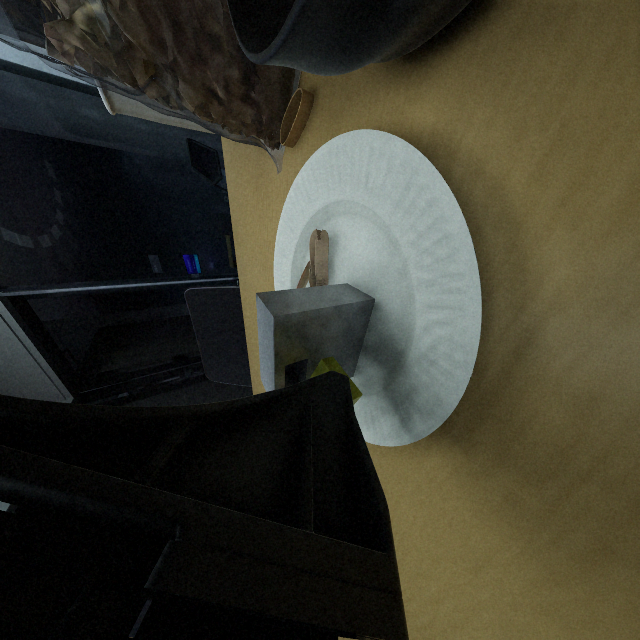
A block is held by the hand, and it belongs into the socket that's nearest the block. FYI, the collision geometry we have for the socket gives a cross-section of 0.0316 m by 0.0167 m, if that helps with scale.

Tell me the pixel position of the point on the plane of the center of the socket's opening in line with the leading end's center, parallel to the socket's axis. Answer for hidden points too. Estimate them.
(315, 365)

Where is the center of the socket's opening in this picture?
(295, 378)

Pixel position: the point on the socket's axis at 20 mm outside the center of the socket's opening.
(309, 400)

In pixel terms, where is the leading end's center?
(319, 369)

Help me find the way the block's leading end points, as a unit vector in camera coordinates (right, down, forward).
[-0.54, -0.63, 0.56]

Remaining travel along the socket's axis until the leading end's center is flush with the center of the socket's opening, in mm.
4.9 mm

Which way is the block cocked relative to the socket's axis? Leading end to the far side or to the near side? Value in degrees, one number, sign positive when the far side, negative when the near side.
-12

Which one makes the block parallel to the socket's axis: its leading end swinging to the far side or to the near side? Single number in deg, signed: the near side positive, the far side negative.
-12

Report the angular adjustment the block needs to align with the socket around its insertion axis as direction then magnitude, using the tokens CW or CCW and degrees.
CCW 15

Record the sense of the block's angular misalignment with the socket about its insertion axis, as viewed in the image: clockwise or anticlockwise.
clockwise

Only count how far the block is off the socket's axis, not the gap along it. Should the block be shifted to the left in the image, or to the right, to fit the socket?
It should be shifted to the left.
